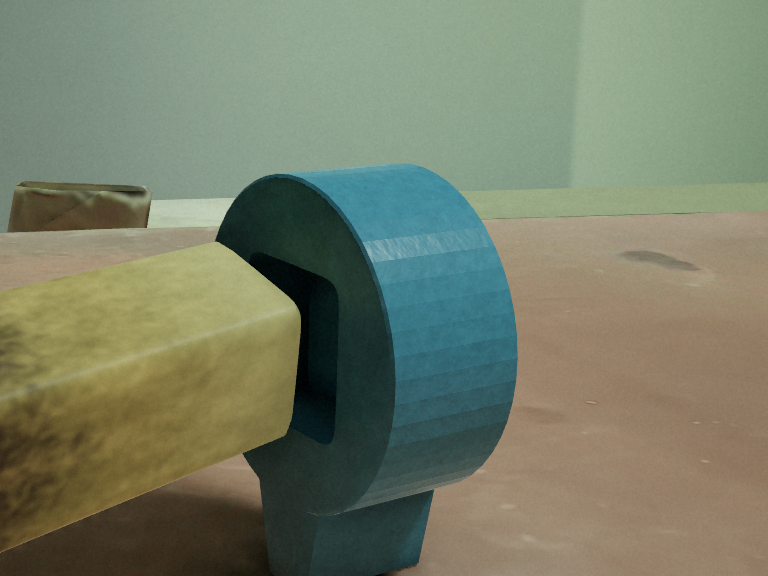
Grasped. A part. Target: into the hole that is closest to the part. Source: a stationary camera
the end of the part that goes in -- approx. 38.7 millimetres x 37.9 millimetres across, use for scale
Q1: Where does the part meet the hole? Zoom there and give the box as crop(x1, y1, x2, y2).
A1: crop(0, 60, 460, 520)
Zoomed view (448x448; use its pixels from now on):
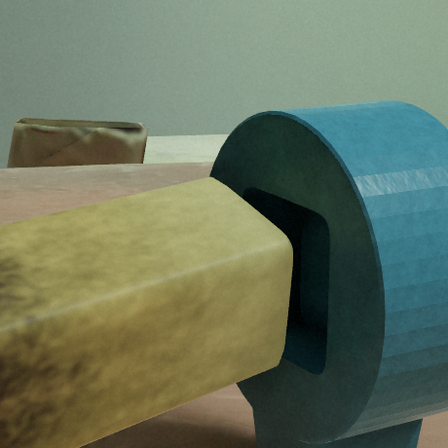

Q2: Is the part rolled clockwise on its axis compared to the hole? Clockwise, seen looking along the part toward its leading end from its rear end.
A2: Yes

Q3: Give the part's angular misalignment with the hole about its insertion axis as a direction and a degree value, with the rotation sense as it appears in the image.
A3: clockwise 16 deg

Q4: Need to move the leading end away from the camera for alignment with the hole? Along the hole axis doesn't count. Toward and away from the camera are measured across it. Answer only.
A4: No

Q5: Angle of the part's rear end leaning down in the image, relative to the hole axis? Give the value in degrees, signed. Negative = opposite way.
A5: 7
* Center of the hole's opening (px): (282, 278)
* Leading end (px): (250, 268)
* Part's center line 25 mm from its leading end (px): (161, 297)
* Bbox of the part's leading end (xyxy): [207, 171, 298, 367]
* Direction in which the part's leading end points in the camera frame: [0.78, -0.24, 0.57]
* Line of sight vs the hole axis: 58°
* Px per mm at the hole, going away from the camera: 2.2
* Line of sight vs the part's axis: 60°
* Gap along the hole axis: 5 mm
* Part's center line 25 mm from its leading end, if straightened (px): (158, 283)
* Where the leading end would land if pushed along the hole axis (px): (267, 266)
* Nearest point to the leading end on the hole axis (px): (265, 281)
